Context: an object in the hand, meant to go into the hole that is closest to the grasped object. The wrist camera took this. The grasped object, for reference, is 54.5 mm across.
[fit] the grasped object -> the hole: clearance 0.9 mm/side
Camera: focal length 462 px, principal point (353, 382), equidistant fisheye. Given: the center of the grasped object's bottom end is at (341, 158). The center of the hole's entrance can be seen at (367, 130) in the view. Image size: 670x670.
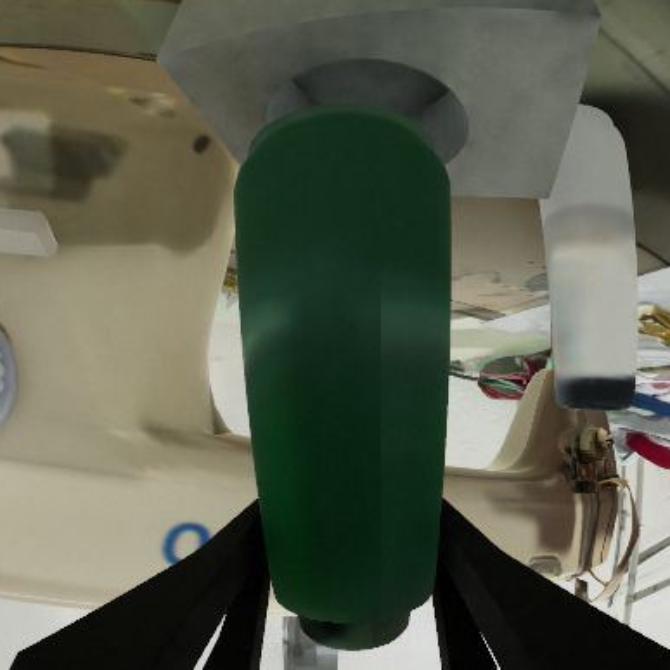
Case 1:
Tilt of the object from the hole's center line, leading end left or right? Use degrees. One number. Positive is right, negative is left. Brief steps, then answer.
Leading end at (341, 158)
50 mm back along its center line: (346, 345)
If it were straight, that would be at (325, 341)
The difference has a component of 20.8 px right
At about 4.32 px/mm, that's 20.8 / 4.32 = 4.8 mm
Its back end leans asin(4.8 / 50) = 6° that way, so its leading end points left
Answer: -6
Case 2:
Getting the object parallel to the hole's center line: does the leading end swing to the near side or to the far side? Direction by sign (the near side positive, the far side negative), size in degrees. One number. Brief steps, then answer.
If it were straight, the object would be seen about 55° from end-on
It's seen about 59° from end-on
Its back end leans 59 - 55 = 4° to the far side, so its leading end points to the near side
Answer: -4
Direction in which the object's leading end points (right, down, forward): [-0.03, -1.00, 0.06]
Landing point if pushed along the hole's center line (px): (345, 122)
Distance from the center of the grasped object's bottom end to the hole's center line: 6.8 mm
